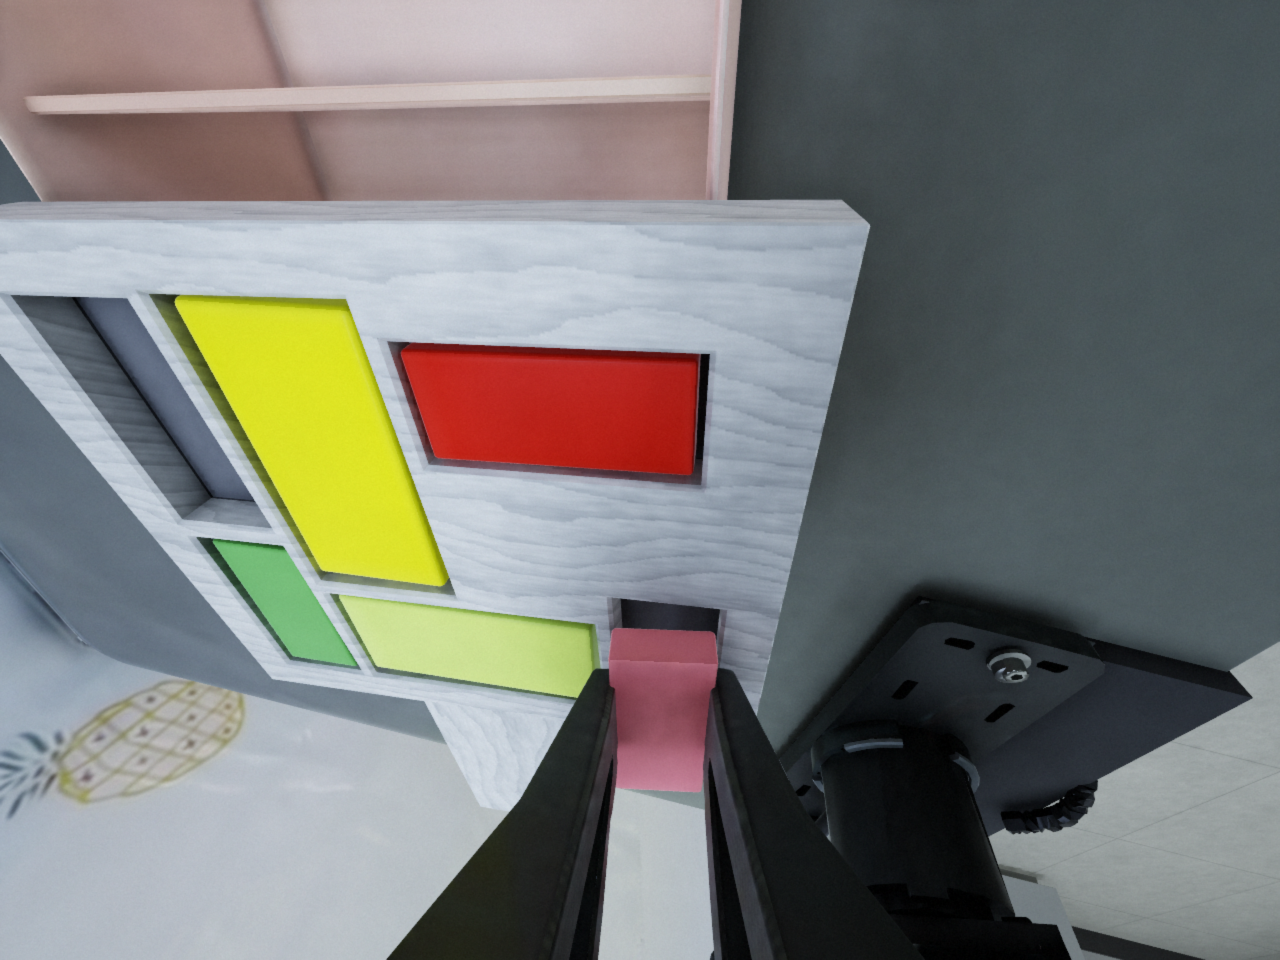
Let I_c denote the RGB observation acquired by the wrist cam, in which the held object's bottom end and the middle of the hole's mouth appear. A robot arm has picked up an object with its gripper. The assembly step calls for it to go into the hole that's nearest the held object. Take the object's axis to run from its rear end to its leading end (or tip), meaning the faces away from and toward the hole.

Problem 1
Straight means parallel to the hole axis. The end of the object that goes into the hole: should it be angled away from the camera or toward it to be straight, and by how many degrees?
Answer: Toward the camera, 5°
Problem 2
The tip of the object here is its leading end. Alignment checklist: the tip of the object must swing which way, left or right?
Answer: right
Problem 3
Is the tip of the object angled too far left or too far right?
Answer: Too far left
